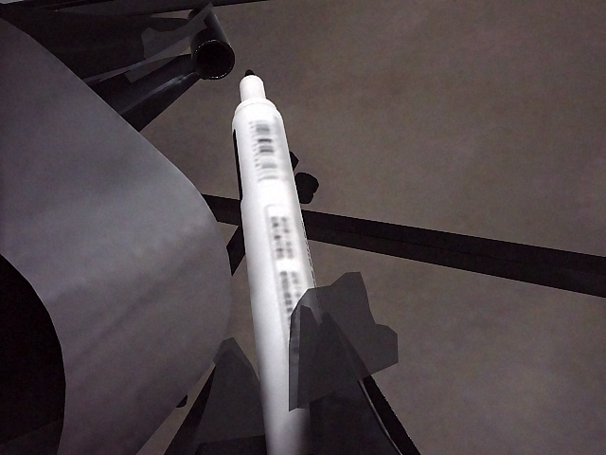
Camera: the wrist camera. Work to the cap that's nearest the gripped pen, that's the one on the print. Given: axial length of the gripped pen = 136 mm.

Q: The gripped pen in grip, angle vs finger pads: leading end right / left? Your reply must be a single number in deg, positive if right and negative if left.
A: 0
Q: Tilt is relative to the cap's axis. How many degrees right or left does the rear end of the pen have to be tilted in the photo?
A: 8° right.
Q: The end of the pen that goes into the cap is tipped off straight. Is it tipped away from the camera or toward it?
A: toward
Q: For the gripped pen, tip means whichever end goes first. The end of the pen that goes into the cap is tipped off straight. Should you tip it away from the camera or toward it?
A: away
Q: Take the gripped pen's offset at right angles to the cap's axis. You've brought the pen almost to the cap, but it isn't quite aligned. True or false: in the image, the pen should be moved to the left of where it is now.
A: True
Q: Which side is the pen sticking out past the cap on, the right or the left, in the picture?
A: right
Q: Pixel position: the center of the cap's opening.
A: (214, 60)
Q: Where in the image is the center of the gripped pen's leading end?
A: (249, 70)
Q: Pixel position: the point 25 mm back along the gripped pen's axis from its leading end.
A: (256, 119)
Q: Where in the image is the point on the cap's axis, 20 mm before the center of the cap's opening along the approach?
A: (222, 86)
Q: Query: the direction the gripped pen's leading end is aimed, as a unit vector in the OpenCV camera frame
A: [-0.14, -0.73, 0.67]
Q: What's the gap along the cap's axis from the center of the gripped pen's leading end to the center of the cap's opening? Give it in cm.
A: 1.46 cm
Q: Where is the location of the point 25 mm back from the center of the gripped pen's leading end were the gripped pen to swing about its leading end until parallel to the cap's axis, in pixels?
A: (264, 106)
